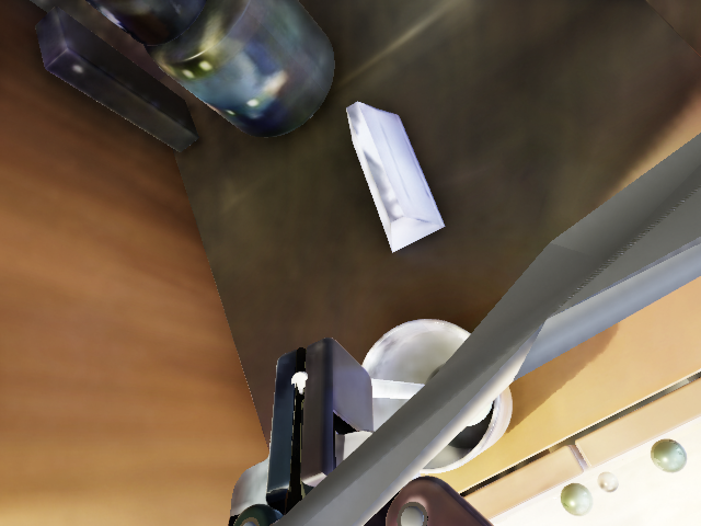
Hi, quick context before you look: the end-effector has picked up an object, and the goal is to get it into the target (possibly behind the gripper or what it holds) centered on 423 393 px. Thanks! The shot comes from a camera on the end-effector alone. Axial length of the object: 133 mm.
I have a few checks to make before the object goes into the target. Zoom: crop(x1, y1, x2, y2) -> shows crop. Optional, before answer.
crop(280, 166, 640, 526)
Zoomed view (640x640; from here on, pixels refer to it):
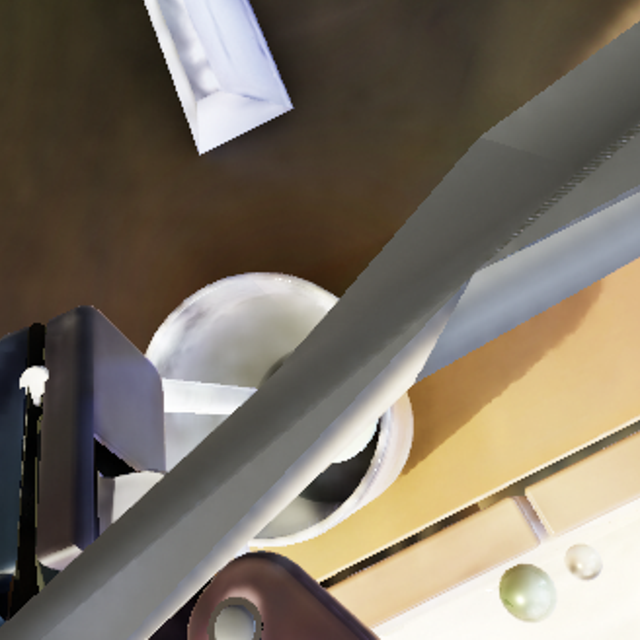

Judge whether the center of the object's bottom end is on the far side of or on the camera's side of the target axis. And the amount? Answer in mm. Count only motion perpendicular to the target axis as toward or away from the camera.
Camera's side, 18.7 mm

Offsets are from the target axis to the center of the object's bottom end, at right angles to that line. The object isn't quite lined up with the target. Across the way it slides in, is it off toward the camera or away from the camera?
toward

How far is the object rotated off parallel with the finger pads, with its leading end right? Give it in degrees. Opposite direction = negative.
-1

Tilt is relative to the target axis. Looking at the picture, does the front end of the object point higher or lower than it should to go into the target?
higher
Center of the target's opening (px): (254, 404)
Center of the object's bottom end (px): (325, 407)
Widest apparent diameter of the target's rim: 259 px
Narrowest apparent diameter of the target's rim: 240 px
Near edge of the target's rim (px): (379, 436)
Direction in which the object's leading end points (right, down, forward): [0.45, 0.21, 0.87]
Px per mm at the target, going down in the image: 4.0
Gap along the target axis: 3.4 mm
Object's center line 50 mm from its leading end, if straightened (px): (254, 387)
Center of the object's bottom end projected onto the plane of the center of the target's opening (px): (329, 408)
